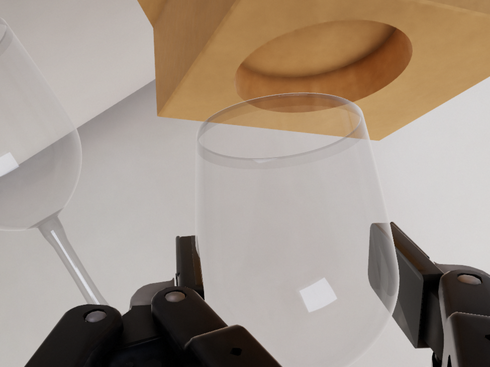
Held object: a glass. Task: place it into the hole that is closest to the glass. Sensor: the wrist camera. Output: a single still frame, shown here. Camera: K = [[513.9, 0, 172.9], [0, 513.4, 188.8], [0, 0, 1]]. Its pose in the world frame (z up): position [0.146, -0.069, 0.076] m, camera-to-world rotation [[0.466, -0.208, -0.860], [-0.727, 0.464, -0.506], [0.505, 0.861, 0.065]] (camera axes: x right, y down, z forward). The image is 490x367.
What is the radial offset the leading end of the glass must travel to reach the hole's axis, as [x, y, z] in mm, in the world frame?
[10.2, -10.2, 5.8]

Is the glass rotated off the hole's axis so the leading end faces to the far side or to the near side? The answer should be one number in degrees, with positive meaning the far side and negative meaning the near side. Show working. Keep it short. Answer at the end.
If it were straight, the glass would be seen about 66° from end-on
It's seen about 68° from end-on
Its rear end leans 68 - 66 = 2° to the far side, so its leading end points to the near side
Final answer: -2

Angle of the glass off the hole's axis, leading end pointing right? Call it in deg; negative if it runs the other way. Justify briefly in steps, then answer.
Leading end at (277, 130)
50 mm back along its center line: (295, 288)
If it were straight, that would be at (297, 287)
The difference has a component of 2.2 px left
At about 3.52 px/mm, that's 2.2 / 3.52 = 0.6 mm
Its rear end leans asin(0.6 / 50) = 1° that way, so its leading end points right
Final answer: 1

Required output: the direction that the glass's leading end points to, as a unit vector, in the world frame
[-0.07, -0.56, -0.83]

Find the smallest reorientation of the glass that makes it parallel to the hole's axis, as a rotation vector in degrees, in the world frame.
[-1, 1, -1]
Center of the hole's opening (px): (319, 73)
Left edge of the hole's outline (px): (235, 89)
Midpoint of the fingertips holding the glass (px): (281, 252)
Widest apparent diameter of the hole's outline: 182 px
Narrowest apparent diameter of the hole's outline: 85 px
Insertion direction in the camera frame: [-0.05, -0.95, 0.32]
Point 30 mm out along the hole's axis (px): (333, 159)
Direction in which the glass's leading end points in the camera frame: [-0.05, -0.96, 0.29]
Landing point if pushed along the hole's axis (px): (271, 81)
